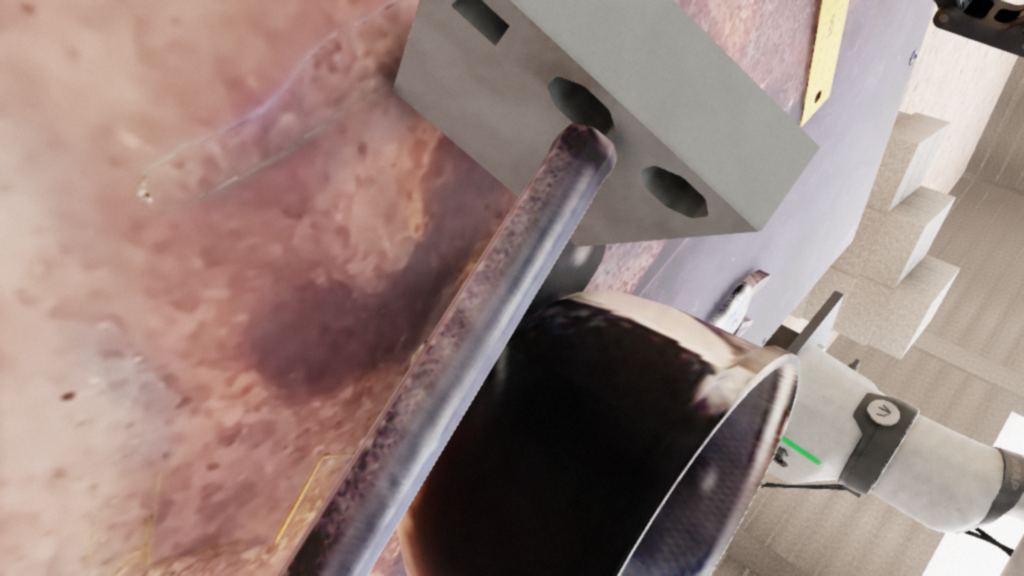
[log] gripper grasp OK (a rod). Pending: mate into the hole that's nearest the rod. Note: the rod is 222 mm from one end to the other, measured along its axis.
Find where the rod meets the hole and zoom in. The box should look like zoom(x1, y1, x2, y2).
zoom(360, 20, 720, 380)
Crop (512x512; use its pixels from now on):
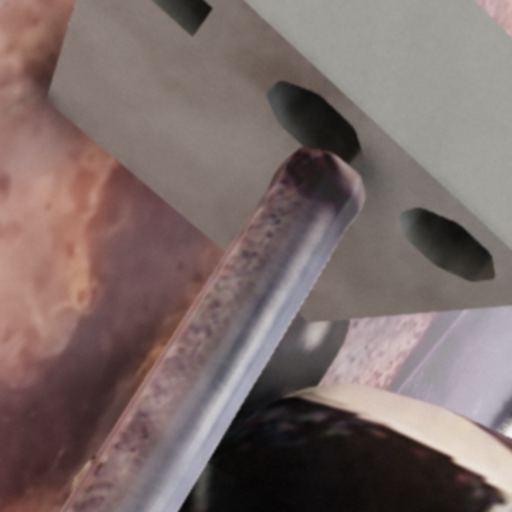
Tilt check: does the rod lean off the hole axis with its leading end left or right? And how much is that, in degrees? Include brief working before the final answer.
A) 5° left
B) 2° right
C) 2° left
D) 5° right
Leading end at [329, 171]
30 mm back along its center line: [219, 348]
If it were straight, that would be at [198, 343]
The difference has a component of 19.0 px right
At about 7.66 px/mm, that's 19.0 / 7.66 = 2.5 mm
Its back end leans asin(2.5 / 30) = 5° that way, so its leading end points left
Answer: A
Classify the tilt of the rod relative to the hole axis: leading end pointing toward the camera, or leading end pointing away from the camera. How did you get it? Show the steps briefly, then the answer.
If it were straight, the rod would be seen about 68° from end-on
It's seen about 60° from end-on
Its back end leans 68 - 60 = 8° toward the camera, so its leading end points away from the camera
Answer: away
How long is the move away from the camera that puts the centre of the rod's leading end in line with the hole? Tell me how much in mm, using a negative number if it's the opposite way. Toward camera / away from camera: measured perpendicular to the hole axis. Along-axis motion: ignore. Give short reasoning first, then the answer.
Leading end at [329, 171], hole at [314, 125]
Gap along the axis ≈ 3.2 mm
Pushed straight in, it lands at [343, 153]
Its miss has a component of 3.9 px away from the camera
Scale that way ≈ 3.01 px/mm
Offset = 3.9 / 3.01 = 1.3 mm
Answer: -1.3
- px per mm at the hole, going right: 7.4
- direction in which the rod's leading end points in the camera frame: [0.50, -0.82, 0.27]
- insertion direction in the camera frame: [0.60, -0.79, 0.13]
